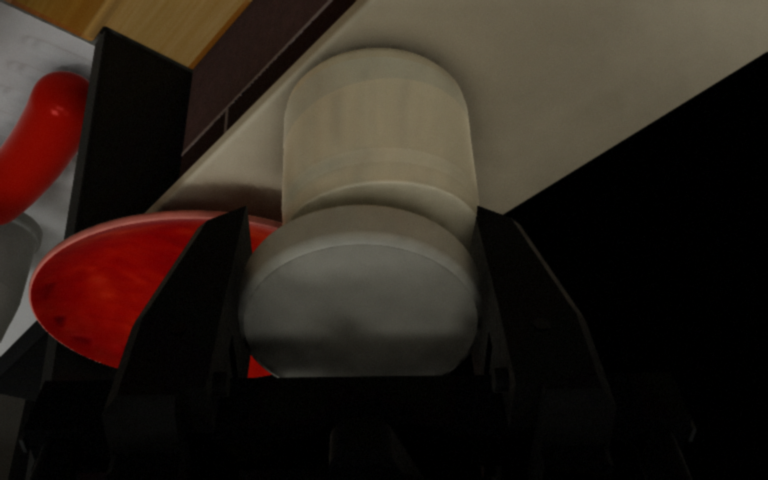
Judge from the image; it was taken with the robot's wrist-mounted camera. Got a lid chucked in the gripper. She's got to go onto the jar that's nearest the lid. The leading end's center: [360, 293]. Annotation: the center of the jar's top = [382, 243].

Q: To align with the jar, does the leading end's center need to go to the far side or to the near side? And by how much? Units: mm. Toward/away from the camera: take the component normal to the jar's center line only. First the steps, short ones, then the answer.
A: Leading end at [360, 293], jar at [382, 243]
Gap along the axis ≈ 10.9 mm
Pushed straight on, it lands at [359, 245]
Its miss has a component of 1.1 px to the far side
Scale that way ≈ 2.75 px/mm
Offset = 1.1 / 2.75 = 0.4 mm
Answer: 0.4 mm to the near side

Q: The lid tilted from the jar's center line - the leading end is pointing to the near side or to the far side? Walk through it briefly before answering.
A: If it were straight, the lid would be seen about 61° from end-on
It's seen about 47° from end-on
Its tail end leans 61 - 47 = 14° to the near side, so its leading end points to the far side
Answer: Far side

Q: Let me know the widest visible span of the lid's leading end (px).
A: 238

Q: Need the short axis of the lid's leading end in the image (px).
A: 163

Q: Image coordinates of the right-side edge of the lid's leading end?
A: [479, 289]

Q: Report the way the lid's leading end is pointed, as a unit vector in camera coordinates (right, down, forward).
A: [-0.03, -0.68, 0.73]

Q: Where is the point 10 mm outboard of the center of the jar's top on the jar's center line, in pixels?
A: [384, 287]
